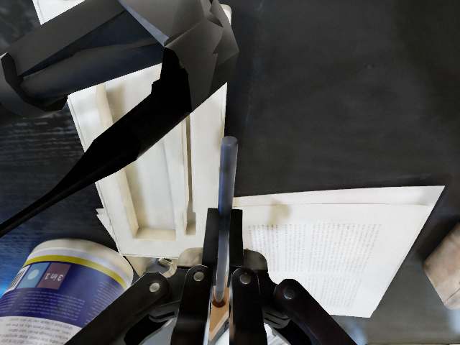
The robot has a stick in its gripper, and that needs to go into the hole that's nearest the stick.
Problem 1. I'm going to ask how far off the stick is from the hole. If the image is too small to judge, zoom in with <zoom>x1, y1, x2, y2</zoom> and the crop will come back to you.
<zoom>170, 245, 270, 345</zoom>
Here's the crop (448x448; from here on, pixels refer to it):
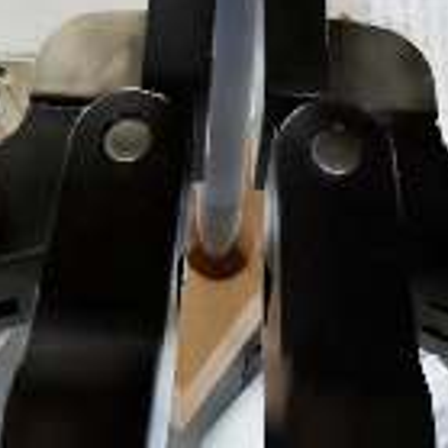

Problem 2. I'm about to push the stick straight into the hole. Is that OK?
Yes. It's lined up and straight, so push it straight in.
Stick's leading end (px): [216, 244]
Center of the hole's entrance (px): [218, 244]
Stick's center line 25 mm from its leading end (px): [221, 176]
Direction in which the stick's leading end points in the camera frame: [-0.06, 0.78, 0.62]
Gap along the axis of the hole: 3.2 mm
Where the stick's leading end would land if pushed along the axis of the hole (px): [215, 252]
